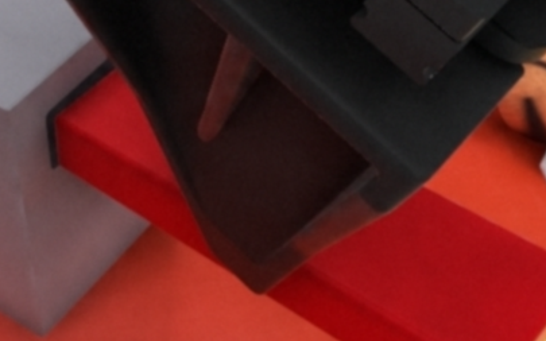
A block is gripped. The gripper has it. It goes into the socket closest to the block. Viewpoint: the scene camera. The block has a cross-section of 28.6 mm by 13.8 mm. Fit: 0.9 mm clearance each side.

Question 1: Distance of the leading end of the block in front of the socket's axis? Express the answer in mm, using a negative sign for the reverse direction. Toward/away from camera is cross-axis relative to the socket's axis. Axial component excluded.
0
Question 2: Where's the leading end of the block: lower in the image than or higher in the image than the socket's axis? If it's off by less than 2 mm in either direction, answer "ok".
ok
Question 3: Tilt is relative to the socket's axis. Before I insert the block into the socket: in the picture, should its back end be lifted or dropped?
Lifted
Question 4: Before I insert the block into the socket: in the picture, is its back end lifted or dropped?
Dropped
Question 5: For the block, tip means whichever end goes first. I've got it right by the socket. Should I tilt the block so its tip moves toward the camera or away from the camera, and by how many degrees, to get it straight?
Tip toward the camera, 2°
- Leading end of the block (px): [102, 102]
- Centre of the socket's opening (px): [95, 100]
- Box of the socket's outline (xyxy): [44, 29, 140, 172]
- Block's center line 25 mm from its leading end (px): [202, 160]
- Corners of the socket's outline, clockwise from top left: [44, 114], [139, 29], [140, 87], [51, 172]
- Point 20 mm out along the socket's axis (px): [178, 139]
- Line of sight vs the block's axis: 60 deg
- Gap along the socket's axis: 2 mm
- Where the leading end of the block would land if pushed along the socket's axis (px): [95, 99]
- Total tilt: 4 deg
